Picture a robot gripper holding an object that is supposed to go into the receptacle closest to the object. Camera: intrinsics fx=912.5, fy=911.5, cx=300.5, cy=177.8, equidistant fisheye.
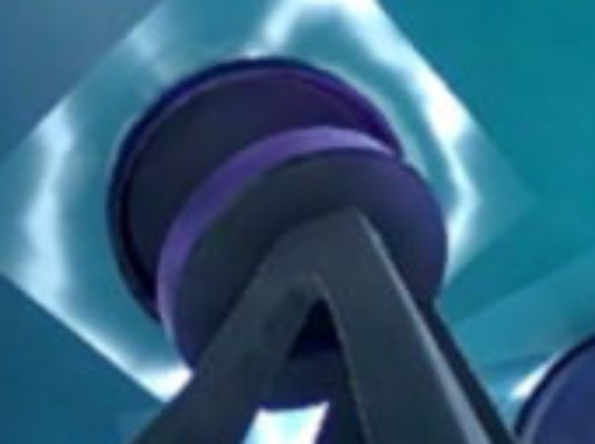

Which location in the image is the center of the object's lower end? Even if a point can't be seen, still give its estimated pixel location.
(294, 260)
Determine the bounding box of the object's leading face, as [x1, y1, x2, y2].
[156, 126, 416, 378]
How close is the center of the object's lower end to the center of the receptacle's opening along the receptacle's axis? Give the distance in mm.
11.3 mm
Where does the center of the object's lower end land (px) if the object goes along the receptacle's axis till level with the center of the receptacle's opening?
(278, 237)
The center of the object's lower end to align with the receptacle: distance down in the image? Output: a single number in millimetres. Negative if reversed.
-4.1
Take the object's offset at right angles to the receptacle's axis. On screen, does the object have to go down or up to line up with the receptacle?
Up
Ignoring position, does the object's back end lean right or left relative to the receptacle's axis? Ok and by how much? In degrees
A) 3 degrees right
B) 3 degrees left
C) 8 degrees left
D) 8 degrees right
D
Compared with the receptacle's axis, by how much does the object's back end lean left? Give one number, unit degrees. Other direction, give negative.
-8
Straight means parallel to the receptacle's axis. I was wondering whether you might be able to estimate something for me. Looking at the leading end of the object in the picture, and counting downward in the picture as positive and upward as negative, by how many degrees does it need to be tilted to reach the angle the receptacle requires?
+5°
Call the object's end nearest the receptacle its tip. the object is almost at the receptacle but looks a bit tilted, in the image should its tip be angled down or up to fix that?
its tip should be angled down.
